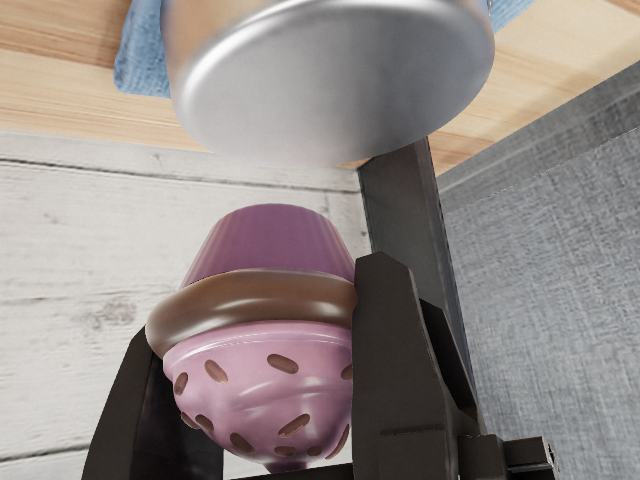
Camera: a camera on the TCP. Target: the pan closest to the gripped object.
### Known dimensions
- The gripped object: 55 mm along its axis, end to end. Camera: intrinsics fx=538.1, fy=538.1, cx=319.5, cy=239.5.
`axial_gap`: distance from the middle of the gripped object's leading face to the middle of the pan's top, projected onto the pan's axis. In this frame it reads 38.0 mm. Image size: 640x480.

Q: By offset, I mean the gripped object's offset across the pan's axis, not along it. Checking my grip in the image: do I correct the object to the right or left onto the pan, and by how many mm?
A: Right, 21 mm
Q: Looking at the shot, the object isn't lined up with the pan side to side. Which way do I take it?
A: Right
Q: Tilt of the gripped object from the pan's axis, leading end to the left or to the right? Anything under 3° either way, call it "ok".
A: right
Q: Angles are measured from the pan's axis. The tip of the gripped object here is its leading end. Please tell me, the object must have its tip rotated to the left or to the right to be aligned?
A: To the left.
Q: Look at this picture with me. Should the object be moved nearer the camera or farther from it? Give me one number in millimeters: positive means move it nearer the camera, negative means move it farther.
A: -14 mm
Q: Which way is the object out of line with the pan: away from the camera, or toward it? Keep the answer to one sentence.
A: It is out of line toward the camera.
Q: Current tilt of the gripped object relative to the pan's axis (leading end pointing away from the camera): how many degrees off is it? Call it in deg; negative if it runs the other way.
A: 14
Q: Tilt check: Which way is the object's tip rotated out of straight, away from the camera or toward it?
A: The tip is rotated 14° away from the camera.
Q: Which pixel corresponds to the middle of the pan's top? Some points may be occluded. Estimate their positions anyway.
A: (337, 108)
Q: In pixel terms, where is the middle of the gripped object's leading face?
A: (274, 234)
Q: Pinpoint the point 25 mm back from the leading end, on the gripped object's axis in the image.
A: (273, 334)
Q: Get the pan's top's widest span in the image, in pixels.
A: 309
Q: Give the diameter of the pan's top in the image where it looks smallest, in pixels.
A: 156
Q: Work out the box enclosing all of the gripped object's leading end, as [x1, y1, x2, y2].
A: [209, 198, 338, 263]
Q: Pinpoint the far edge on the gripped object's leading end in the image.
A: (281, 263)
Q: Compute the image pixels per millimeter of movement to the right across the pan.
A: 3.5
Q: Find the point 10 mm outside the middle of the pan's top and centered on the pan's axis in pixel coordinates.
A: (343, 140)
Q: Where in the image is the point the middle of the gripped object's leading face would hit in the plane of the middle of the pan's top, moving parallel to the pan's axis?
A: (255, 94)
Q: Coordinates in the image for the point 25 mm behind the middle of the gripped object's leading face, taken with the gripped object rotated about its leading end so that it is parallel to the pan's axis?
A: (288, 338)
